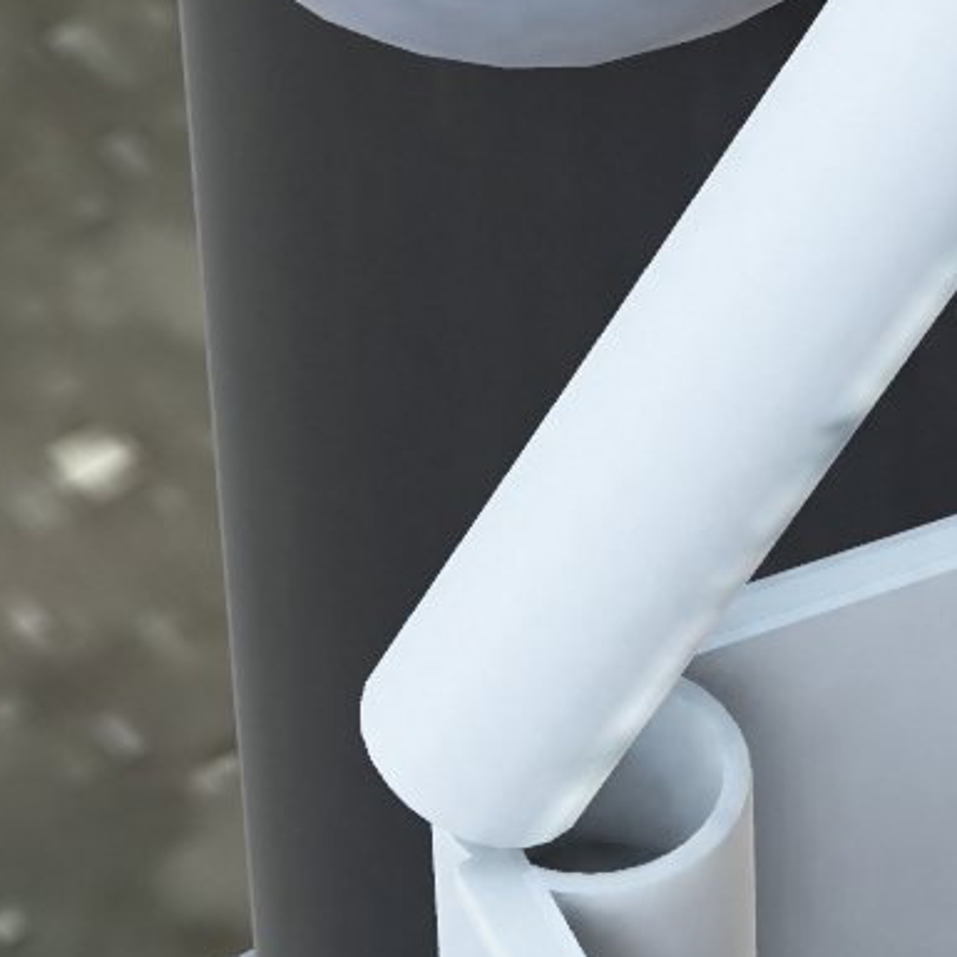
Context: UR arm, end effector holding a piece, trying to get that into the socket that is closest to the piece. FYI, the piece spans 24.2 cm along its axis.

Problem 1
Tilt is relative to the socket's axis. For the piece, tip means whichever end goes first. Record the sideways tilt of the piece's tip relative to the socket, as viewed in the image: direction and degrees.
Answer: Left, 27°
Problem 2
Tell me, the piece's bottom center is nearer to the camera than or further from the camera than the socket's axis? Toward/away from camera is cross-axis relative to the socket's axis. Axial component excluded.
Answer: nearer
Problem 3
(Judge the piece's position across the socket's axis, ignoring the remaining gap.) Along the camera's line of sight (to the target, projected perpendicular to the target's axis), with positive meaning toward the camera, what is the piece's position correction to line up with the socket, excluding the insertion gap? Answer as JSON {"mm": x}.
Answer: {"mm": -0.8}
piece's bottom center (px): (472, 749)
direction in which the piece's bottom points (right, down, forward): [-0.45, 0.64, 0.63]
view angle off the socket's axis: 42 degrees
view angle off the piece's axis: 47 degrees
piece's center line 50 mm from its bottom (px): (870, 179)
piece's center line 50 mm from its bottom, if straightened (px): (438, 108)
